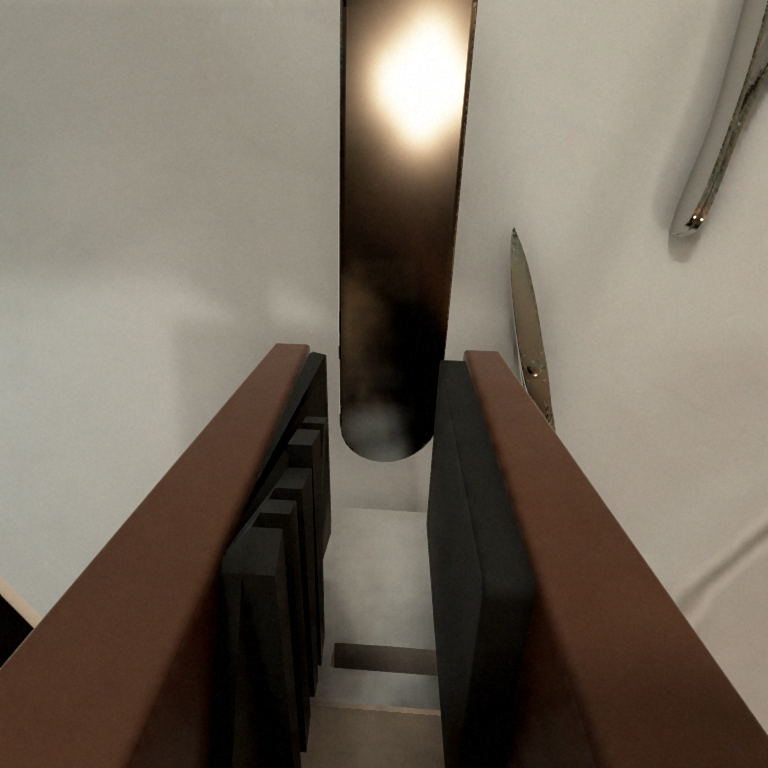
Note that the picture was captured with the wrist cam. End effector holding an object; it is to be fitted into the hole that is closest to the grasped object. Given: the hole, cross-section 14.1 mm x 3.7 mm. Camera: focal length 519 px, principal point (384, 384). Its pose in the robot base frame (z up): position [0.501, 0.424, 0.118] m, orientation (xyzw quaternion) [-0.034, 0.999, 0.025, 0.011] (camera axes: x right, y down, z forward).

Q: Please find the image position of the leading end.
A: (387, 456)

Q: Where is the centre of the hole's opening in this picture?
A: (392, 659)

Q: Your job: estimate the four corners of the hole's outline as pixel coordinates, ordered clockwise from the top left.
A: (334, 642), (452, 650), (455, 677), (329, 667)

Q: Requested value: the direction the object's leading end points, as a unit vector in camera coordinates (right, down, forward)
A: [-0.03, 0.84, 0.55]

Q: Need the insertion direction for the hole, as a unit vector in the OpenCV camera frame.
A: [-0.04, 0.94, 0.33]

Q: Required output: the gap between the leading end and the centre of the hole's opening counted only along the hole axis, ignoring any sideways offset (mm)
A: 17.3

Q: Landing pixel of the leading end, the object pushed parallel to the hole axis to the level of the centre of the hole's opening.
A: (381, 563)

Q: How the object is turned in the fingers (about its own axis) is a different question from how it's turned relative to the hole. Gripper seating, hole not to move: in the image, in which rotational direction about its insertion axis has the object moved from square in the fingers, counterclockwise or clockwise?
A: Counterclockwise

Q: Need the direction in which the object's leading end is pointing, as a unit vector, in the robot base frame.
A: [-0.02, 0.86, -0.50]

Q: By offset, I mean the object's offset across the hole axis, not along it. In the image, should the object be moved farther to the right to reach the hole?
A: Yes

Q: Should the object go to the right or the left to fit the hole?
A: It should go to the right.

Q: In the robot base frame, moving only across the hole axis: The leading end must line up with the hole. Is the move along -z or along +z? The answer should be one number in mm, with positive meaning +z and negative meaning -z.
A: 16.2

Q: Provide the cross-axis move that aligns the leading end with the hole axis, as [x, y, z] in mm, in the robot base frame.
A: [-2.0, 4.7, 16.2]

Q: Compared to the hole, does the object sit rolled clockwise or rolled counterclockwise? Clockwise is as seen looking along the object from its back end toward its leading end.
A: Counterclockwise

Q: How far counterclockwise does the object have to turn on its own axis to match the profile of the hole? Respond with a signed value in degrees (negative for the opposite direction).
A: -10.2

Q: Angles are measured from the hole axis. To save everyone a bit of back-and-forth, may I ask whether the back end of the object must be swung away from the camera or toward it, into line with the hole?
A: Away

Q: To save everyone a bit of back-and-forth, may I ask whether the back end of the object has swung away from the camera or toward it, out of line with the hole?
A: Toward

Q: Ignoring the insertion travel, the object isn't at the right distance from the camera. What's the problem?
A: It's too far from the camera.

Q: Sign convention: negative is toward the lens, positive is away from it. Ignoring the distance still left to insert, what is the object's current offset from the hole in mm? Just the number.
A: 16.8

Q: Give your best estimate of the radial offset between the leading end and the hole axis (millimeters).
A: 16.9
